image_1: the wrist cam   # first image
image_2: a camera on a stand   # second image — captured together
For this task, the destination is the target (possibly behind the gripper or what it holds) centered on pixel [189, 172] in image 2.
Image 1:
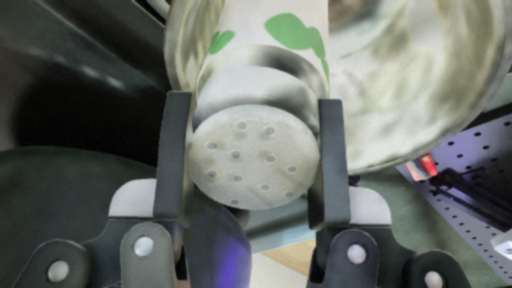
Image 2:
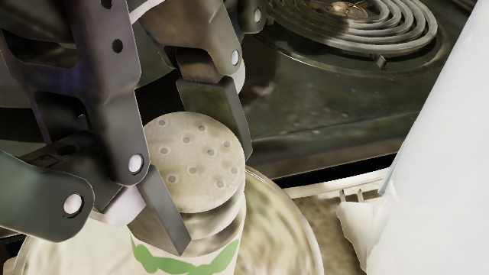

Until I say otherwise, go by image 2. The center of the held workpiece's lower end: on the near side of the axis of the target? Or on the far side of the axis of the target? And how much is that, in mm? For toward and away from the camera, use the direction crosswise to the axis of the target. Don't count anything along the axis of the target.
0.3 mm to the far side
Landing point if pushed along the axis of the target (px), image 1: (255,144)
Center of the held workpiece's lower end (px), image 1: (253,157)
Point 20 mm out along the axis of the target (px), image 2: (189,131)
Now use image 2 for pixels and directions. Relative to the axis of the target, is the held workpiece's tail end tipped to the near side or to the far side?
Near side
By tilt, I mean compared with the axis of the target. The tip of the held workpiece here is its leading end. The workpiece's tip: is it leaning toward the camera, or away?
away
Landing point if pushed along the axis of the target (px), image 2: (188,171)
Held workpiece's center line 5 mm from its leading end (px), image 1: (253,168)
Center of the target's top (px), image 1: (255,143)
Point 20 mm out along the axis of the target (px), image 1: (247,200)
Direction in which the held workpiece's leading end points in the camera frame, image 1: [0.01, -0.64, 0.77]
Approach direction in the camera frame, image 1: [0.11, -0.77, 0.63]
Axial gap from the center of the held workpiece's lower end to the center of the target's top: 4.9 mm
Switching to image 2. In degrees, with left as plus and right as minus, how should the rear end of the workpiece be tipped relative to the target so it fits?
+7°
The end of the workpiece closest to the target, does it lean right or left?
It leans left.
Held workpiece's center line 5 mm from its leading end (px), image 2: (190,154)
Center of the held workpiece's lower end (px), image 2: (188,162)
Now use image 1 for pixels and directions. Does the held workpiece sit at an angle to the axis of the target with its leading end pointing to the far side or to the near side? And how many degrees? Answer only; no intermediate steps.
12° to the far side
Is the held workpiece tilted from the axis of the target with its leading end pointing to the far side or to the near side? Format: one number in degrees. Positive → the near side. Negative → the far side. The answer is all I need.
-12
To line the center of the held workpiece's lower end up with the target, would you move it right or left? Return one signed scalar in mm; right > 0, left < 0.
+0.1
